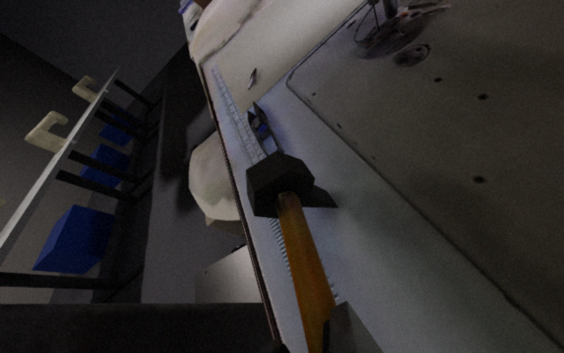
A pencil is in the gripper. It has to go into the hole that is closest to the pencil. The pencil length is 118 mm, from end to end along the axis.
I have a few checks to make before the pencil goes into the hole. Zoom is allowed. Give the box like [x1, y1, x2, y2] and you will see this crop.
[230, 170, 360, 300]
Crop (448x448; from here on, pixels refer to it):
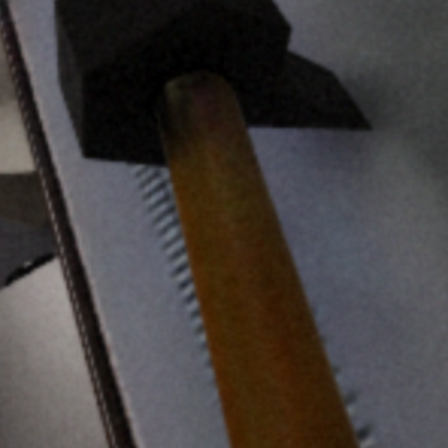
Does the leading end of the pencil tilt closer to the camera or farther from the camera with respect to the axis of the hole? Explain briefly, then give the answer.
If it were straight, the pencil would be seen about 54° from end-on
It's seen about 39° from end-on
Its tail end leans 54 - 39 = 15° closer to the camera, so its leading end points farther from the camera
Final answer: farther
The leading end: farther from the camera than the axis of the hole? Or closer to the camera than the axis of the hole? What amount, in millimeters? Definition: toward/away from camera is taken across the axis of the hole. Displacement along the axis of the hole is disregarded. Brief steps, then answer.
Leading end at (193, 98), hole at (187, 95)
Gap along the axis ≈ 4.1 mm
Pushed straight in, it lands at (183, 78)
Its miss has a component of 17.3 px closer to the camera
Scale that way ≈ 4.03 px/mm
Offset = 17.3 / 4.03 = 4.3 mm
Final answer: closer, 4.3 mm
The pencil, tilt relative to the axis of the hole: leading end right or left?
right
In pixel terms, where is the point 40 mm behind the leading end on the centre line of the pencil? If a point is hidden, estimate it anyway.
(267, 355)
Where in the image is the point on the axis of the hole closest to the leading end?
(197, 116)
